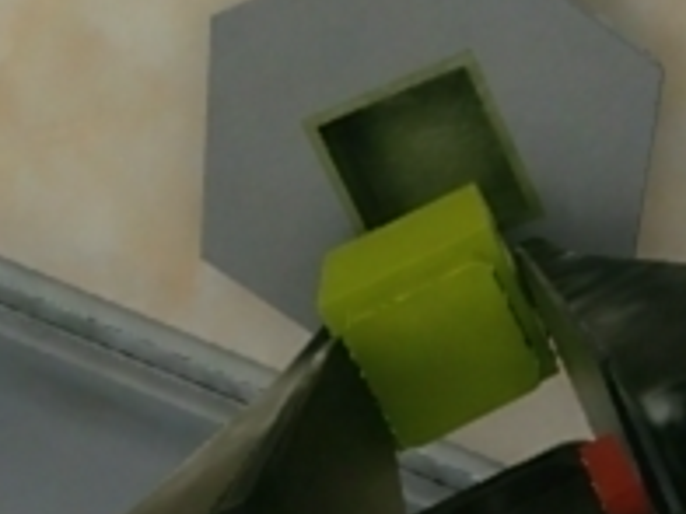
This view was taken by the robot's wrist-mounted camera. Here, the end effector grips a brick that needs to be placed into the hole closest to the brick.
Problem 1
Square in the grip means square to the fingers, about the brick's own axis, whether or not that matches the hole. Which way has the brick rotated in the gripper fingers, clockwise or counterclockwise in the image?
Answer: Counterclockwise
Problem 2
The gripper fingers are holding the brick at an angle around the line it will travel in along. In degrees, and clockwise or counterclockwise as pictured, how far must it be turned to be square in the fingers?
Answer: 2 degrees, clockwise
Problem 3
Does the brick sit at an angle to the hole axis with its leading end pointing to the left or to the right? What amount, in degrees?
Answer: left, 9°
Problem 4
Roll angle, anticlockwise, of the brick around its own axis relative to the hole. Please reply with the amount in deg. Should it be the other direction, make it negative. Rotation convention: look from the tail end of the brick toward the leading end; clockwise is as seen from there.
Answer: +1
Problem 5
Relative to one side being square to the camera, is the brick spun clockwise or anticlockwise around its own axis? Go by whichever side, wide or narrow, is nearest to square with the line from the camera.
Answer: anticlockwise
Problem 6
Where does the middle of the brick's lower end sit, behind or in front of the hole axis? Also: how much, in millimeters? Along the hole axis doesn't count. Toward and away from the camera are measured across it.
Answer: behind, 21 mm
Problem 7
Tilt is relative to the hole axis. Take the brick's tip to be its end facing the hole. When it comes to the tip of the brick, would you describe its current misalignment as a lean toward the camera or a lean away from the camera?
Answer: Away
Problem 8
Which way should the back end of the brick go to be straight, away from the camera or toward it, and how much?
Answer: Away from the camera, 3 degrees.
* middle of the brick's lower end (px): (434, 285)
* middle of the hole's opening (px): (423, 168)
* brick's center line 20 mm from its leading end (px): (443, 345)
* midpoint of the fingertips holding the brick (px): (458, 355)
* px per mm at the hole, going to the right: 5.0
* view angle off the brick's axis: 29°
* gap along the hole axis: 6 mm
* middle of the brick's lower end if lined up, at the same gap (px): (420, 179)
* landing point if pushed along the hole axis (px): (437, 270)
